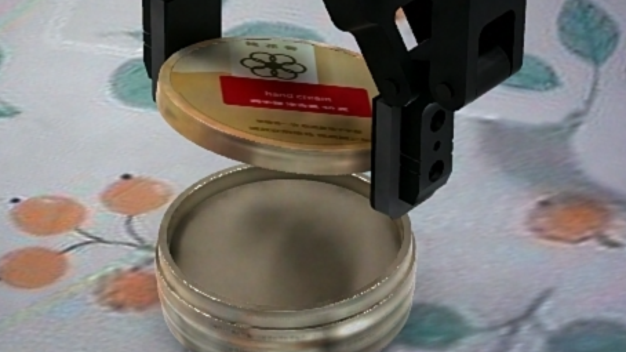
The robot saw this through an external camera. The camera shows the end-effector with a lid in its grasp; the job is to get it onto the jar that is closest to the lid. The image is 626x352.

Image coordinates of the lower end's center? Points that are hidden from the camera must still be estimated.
(290, 114)

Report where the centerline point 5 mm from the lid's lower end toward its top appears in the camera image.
(292, 98)

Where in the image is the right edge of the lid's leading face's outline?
(424, 131)

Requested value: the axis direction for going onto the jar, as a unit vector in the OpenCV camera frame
[0.04, 0.80, 0.60]

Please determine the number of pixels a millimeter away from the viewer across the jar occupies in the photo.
2.1

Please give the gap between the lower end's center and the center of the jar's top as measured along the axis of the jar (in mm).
42 mm

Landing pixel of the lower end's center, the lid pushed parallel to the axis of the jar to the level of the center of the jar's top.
(293, 236)

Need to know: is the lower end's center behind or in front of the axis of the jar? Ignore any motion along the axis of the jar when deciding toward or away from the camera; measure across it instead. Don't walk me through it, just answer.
In front

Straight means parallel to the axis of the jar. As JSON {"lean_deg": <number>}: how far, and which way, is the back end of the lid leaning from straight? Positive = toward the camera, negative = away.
{"lean_deg": -11}

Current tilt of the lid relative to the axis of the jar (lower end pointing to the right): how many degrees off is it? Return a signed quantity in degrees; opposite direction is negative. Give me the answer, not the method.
-9
